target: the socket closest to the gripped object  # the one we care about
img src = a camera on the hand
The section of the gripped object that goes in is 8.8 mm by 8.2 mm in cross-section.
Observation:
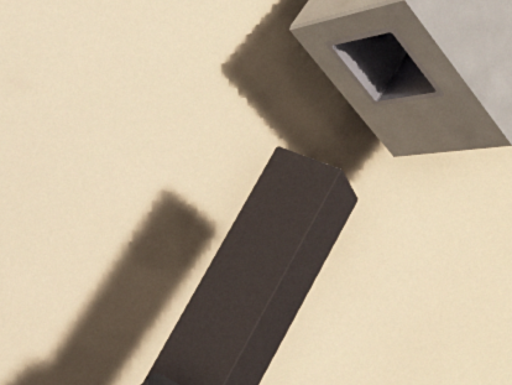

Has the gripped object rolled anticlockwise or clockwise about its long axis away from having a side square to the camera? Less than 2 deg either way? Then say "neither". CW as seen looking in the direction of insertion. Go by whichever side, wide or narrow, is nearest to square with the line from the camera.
Anticlockwise

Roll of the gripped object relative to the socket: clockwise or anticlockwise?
Clockwise

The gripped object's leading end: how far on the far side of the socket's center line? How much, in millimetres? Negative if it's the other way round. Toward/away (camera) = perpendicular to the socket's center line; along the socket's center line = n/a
-0.2

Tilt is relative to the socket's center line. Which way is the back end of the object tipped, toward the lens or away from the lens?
Away from the lens

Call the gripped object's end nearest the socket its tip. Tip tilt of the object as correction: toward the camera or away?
As correction, the tip should be tilted 11° away from the camera.
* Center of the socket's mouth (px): x=383, y=68
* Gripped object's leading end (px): x=318, y=171
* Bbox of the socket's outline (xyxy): [331, 31, 437, 101]
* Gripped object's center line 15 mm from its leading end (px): x=255, y=284
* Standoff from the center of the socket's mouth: 16.8 mm
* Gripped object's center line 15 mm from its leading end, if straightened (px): x=252, y=274
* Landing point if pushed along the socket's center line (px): x=385, y=68
